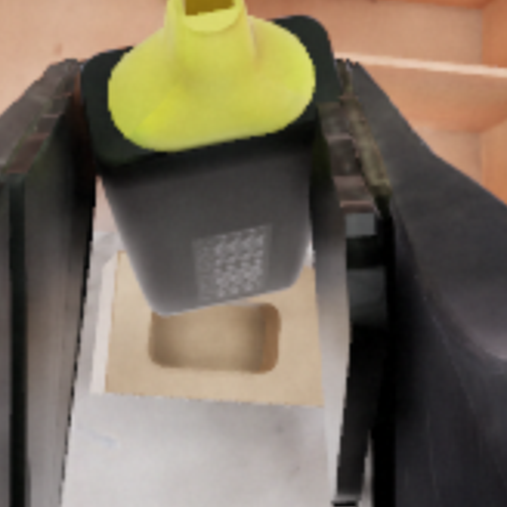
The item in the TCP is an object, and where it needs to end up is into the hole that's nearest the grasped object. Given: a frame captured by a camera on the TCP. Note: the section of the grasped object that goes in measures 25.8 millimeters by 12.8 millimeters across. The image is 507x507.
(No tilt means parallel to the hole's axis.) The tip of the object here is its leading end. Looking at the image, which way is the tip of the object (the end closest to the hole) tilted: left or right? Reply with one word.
right
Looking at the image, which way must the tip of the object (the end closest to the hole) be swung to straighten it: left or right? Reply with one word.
left
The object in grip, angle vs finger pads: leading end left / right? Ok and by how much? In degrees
left, 3 deg
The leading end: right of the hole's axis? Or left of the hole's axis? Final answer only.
left
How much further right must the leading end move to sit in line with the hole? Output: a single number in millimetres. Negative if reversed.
9.7
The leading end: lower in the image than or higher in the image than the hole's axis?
higher
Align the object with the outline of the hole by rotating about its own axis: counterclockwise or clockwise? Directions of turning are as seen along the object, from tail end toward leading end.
clockwise
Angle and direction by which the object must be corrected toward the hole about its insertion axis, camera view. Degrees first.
15° clockwise
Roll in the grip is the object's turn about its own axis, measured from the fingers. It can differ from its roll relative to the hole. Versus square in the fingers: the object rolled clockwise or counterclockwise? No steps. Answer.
counterclockwise
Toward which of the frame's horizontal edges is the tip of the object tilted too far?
Toward the bottom edge
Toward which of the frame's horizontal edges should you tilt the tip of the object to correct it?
Toward the top edge
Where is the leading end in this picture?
(220, 269)
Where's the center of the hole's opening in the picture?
(215, 334)
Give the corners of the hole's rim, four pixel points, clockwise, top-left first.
(152, 293), (281, 303), (277, 374), (146, 366)
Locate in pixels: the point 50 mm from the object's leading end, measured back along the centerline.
(215, 162)
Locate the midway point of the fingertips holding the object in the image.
(219, 49)
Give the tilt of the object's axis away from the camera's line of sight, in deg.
15 deg
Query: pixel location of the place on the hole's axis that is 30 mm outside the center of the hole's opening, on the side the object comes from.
(243, 327)
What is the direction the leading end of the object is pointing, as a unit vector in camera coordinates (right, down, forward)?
[-0.04, 0.47, 0.88]
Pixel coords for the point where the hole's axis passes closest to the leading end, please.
(279, 317)
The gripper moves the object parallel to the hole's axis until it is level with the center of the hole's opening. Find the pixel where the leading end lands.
(169, 296)
